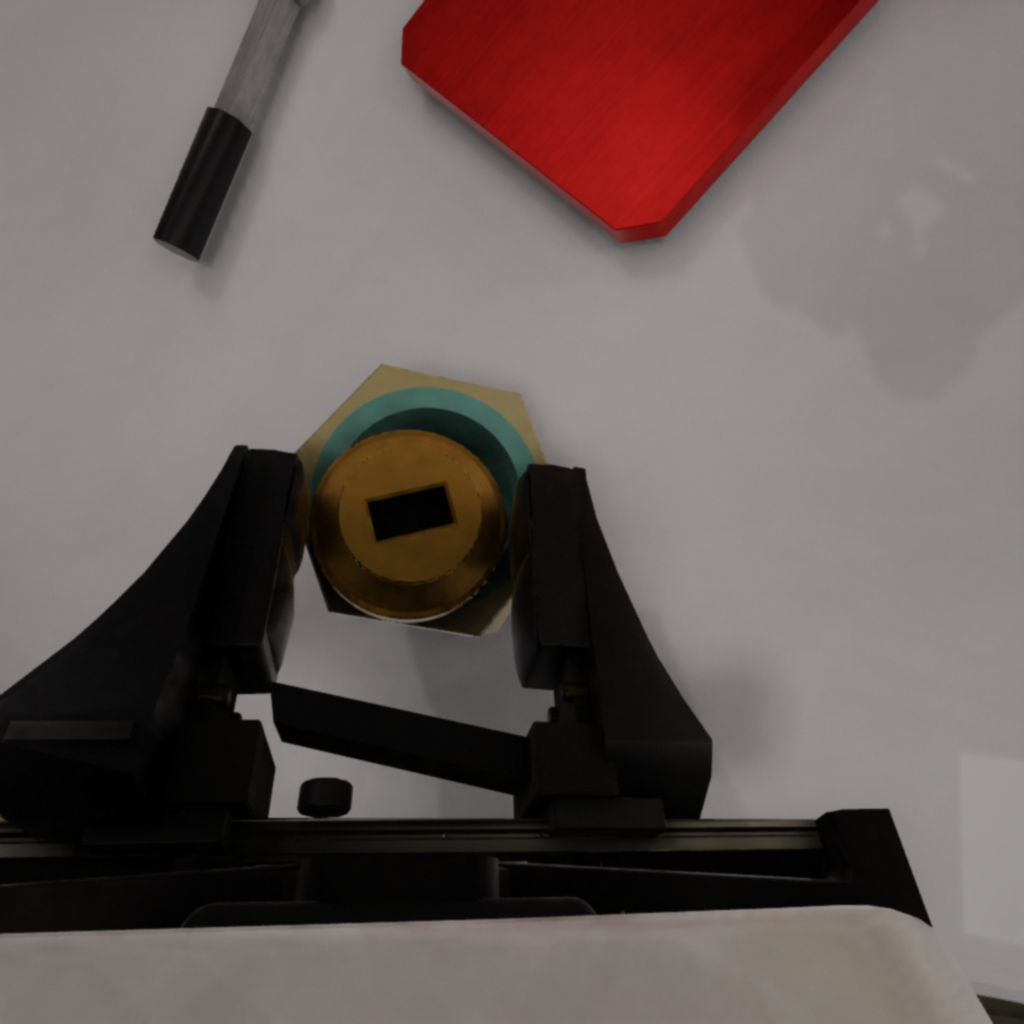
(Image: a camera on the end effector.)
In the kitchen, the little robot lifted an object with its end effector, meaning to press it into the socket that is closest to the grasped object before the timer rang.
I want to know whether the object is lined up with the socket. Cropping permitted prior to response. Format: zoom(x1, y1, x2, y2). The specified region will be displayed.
zoom(170, 360, 600, 790)
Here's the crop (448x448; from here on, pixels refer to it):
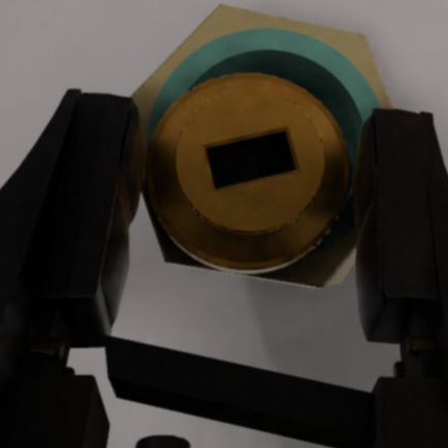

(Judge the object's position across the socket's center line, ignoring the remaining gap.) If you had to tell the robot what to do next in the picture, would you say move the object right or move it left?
I'd say move it right.

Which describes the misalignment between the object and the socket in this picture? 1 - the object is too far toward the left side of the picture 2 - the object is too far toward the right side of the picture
1

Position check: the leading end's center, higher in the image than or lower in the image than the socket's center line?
Lower

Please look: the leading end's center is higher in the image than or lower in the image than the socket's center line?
Lower

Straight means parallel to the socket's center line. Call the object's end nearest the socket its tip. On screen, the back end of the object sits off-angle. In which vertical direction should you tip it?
Down

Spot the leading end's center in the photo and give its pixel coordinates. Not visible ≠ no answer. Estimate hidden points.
(249, 177)

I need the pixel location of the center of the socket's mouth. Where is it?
(270, 142)

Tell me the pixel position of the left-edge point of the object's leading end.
(150, 174)

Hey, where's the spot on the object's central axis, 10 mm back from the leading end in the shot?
(250, 166)

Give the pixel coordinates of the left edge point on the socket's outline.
(171, 138)

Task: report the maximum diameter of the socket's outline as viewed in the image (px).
194

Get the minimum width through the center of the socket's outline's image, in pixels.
188

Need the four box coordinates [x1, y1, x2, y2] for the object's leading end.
[150, 86, 344, 274]

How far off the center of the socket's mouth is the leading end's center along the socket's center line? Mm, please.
Can't tell exactly when looking along the axis: probably 0 to 10 mm. A look from the side would help.

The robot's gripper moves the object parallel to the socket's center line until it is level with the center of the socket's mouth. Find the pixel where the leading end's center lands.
(249, 178)
